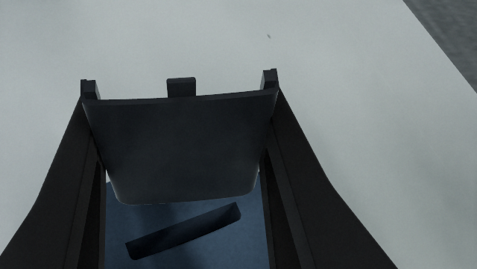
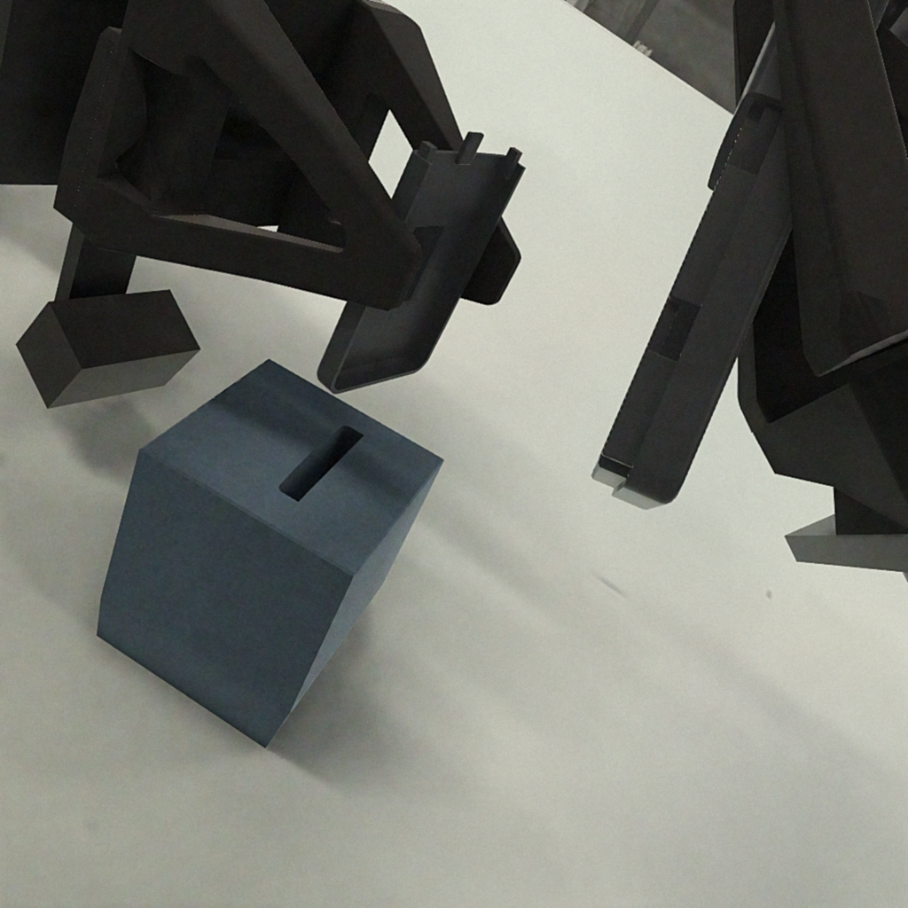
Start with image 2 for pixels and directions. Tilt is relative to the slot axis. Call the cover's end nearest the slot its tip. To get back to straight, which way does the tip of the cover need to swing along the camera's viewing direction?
Away from the camera
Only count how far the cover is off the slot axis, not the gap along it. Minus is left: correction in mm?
-2.8 mm
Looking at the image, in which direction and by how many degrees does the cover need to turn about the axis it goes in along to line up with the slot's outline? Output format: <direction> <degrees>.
counterclockwise 17
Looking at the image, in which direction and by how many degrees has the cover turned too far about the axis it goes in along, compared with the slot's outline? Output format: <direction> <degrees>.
clockwise 17
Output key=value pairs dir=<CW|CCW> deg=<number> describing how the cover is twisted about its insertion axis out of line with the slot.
dir=CW deg=17
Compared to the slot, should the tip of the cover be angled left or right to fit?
Right.
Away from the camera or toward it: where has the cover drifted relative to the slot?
Toward it
